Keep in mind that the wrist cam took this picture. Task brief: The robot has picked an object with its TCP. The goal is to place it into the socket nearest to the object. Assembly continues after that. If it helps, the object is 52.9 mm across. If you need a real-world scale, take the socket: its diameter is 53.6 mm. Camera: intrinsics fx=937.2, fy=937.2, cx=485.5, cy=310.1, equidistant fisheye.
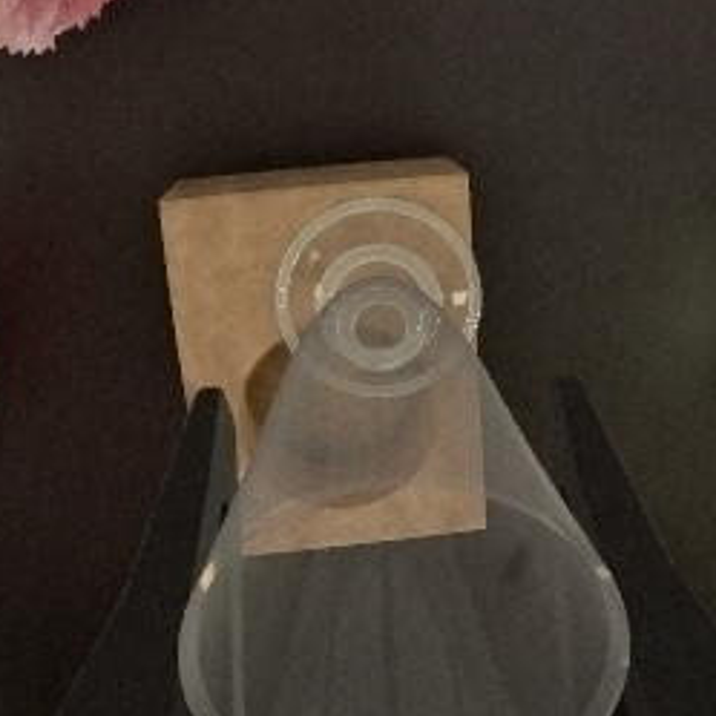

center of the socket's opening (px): [339, 419]
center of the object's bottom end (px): [378, 298]
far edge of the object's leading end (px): [395, 395]
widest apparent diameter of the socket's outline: 201 px
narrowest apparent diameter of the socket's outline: 185 px
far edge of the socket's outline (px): [357, 507]
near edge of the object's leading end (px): [361, 196]
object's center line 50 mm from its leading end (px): [383, 364]
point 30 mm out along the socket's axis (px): [344, 468]
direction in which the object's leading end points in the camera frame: [-0.13, -0.28, 0.95]
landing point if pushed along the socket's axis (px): [377, 296]
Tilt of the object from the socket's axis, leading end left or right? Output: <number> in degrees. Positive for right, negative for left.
+3
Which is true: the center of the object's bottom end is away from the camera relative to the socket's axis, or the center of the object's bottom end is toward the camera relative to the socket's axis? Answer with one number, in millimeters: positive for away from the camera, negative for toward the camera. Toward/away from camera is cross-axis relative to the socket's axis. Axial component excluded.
-31.2
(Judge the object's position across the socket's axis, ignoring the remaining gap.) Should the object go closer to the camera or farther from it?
Farther
